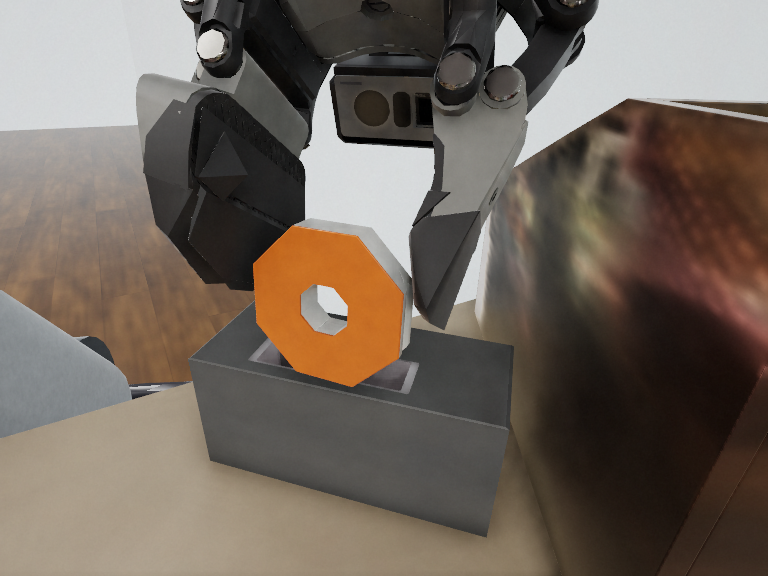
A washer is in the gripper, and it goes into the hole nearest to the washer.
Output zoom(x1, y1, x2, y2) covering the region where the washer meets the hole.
zoom(200, 120, 610, 530)
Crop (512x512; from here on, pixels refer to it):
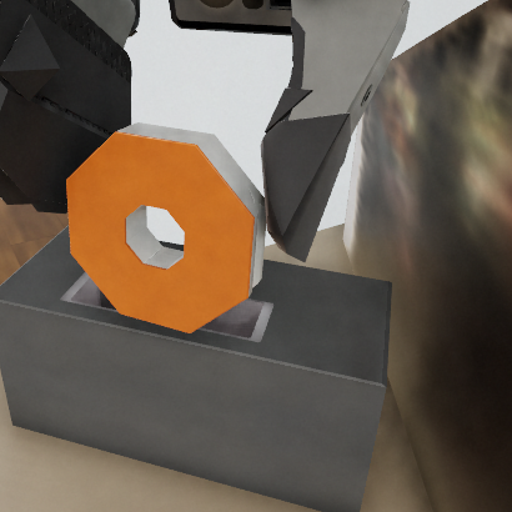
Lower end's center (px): (163, 313)
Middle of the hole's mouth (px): (167, 301)
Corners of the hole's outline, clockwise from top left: (96, 270), (264, 303), (250, 338), (69, 299)
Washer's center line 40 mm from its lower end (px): (165, 132)
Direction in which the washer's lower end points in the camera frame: [-0.05, 0.92, 0.39]
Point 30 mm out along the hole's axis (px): (163, 187)
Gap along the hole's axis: 0.51 cm
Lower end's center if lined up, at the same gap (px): (166, 284)
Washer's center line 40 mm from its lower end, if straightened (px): (157, 138)
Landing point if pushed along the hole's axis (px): (164, 331)
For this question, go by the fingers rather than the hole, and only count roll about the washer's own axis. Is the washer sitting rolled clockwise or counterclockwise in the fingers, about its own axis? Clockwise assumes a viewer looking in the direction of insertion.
Clockwise
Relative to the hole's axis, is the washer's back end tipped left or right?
Right
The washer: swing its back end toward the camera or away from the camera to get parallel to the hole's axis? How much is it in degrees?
Toward, 5°
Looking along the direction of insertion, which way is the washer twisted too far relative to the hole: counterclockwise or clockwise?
clockwise
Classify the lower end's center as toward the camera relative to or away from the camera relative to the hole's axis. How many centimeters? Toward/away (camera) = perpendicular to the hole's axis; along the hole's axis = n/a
Toward, 1.08 cm
